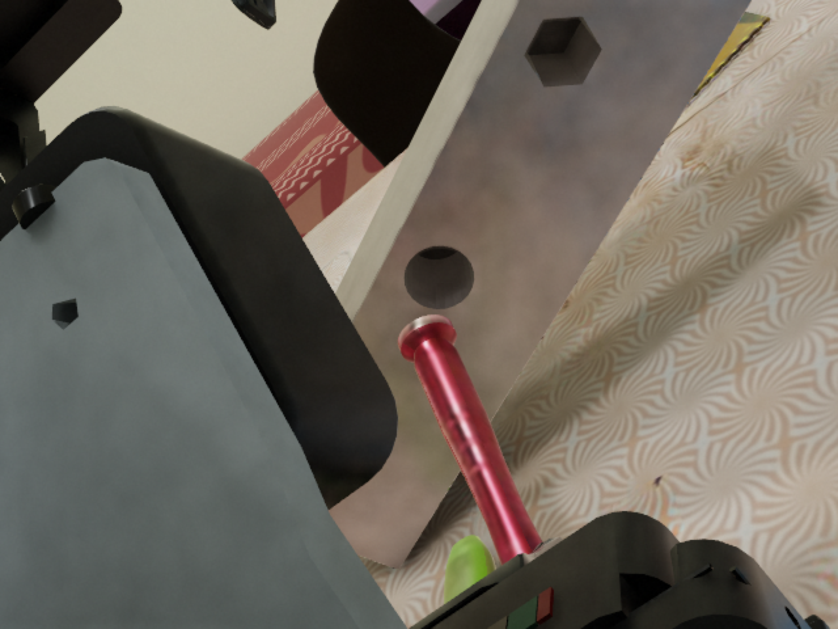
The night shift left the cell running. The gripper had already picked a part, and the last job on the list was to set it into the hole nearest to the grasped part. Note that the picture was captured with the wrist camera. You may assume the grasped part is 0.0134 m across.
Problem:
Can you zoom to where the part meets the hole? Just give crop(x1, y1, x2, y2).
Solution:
crop(300, 120, 670, 490)
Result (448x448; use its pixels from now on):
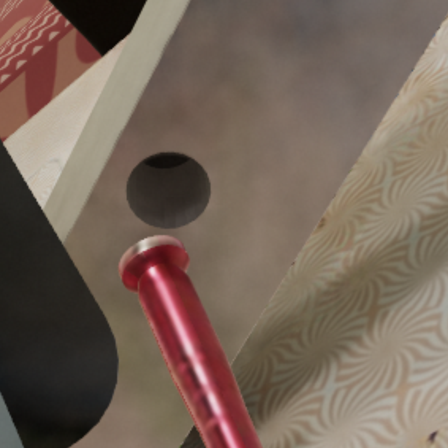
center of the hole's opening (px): [168, 191]
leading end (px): [150, 256]
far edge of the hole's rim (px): [170, 228]
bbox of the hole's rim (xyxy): [125, 151, 210, 228]
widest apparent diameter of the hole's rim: 85 px
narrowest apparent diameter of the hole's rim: 77 px
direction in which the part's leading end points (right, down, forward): [-0.31, -0.70, 0.65]
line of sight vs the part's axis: 51°
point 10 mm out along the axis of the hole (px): [170, 212]
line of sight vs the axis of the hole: 26°
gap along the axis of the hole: 29.9 mm
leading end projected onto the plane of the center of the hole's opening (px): [147, 188]
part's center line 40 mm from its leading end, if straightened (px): [154, 376]
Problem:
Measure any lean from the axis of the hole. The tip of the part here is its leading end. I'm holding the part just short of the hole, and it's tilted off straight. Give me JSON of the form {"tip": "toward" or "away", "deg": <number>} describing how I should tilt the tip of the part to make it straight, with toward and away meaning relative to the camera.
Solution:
{"tip": "away", "deg": 20}
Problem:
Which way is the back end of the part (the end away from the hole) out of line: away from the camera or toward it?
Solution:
Away from the camera
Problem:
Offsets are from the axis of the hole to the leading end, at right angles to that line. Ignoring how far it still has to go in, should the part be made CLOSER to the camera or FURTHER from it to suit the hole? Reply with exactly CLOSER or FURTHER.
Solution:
FURTHER
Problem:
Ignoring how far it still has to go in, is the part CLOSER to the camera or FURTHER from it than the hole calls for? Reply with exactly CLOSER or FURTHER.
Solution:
CLOSER
